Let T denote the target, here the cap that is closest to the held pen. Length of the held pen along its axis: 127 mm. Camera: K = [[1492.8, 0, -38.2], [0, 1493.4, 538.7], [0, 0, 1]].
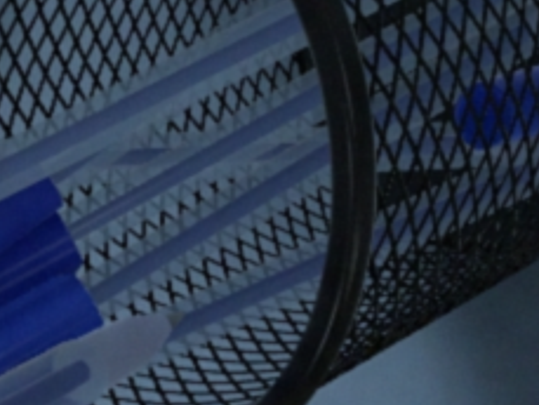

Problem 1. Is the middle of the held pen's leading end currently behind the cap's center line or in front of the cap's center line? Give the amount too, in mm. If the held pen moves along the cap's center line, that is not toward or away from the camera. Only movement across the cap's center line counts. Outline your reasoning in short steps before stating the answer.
Leading end at [182, 313], cap at [481, 115]
Gap along the axis ≈ 64.0 mm
Pushed straight in, it lands at [479, 208]
Its miss has a component of 25.5 px away from the viewer
Scale that way ≈ 6.09 px/mm
Offset = 25.5 / 6.09 = 4.2 mm
Final answer: 4.2 mm behind

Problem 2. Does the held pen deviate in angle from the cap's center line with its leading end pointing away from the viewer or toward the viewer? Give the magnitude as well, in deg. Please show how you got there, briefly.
If it were straight, the held pen would be seen about 46° from end-on
It's seen about 32° from end-on
Its rear end leans 46 - 32 = 14° toward the viewer, so its leading end points away from the viewer
Final answer: 14° away

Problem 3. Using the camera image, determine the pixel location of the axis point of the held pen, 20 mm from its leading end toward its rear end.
[101, 359]

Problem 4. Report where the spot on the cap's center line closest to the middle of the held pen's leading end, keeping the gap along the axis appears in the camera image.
[175, 205]

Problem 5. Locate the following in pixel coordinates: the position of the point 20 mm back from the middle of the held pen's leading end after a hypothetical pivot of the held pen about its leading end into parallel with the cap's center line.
[65, 355]
